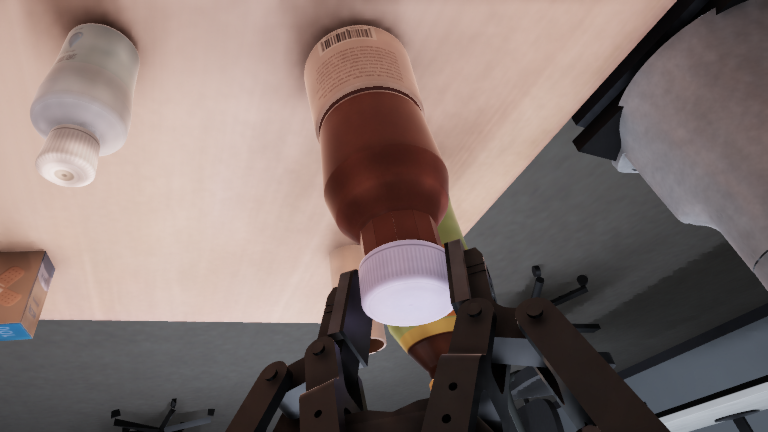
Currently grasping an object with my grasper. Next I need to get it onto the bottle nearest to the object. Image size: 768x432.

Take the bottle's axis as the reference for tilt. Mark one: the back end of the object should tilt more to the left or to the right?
right

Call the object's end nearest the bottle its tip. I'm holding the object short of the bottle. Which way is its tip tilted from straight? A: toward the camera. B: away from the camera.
B

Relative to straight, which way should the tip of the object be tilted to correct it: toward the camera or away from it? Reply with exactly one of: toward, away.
toward
